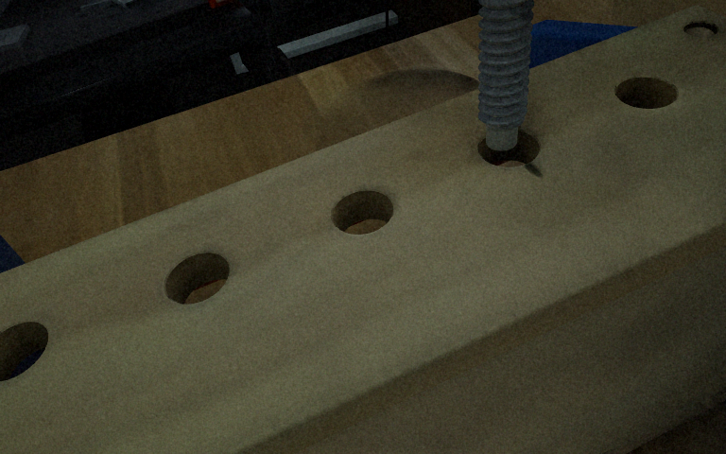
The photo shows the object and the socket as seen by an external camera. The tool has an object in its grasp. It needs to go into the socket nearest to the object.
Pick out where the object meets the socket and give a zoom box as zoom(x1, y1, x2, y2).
zoom(380, 0, 620, 240)
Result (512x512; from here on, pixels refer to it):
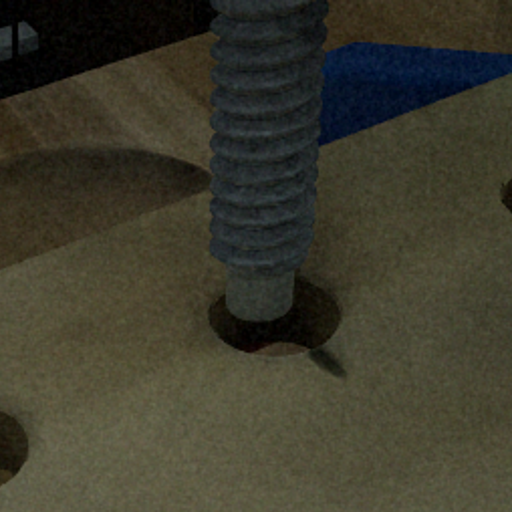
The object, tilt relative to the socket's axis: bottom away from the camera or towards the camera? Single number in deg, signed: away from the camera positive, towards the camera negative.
-6
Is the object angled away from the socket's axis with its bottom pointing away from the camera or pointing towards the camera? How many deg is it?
6 degrees towards
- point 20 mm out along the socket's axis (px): (281, 162)
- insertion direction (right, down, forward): [0.15, 0.68, 0.71]
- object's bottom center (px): (258, 306)
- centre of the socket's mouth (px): (275, 313)
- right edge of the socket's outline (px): (340, 313)
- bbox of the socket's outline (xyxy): [211, 275, 340, 354]
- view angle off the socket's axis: 51 degrees
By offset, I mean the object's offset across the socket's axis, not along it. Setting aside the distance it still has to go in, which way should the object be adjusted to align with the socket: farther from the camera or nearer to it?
Farther
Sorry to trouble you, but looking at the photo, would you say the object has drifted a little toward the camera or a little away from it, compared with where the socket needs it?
toward
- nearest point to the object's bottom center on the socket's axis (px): (275, 295)
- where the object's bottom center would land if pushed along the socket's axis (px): (258, 324)
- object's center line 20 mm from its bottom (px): (264, 140)
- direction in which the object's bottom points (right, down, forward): [0.13, 0.75, 0.64]
